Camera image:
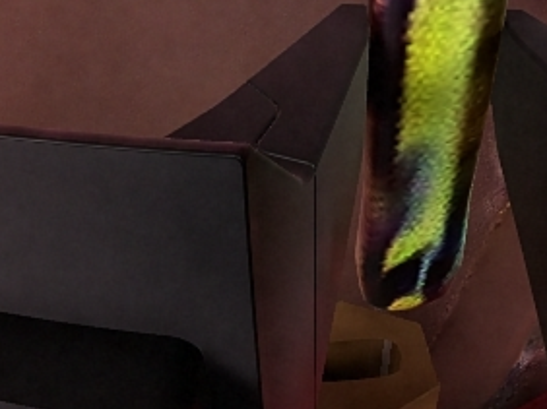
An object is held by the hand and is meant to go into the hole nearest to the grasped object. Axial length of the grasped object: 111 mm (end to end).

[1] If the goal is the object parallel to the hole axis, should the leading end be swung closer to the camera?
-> Yes
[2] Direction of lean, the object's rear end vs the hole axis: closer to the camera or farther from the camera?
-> Closer
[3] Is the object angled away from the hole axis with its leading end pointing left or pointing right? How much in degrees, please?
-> 0°
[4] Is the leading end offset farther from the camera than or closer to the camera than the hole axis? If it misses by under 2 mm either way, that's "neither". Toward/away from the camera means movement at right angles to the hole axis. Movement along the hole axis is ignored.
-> Farther
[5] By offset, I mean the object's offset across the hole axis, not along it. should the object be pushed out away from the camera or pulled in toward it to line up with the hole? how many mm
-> pulled in toward the camera, 2.4 mm
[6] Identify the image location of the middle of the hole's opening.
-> [352, 359]
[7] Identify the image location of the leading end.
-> [403, 300]
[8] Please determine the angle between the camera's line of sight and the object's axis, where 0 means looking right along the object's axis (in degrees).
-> 33°
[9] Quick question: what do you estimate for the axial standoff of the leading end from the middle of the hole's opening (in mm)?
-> 16.4 mm
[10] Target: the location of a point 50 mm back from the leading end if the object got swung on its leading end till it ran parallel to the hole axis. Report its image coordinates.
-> [428, 77]
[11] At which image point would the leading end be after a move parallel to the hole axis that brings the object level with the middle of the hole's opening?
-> [395, 355]
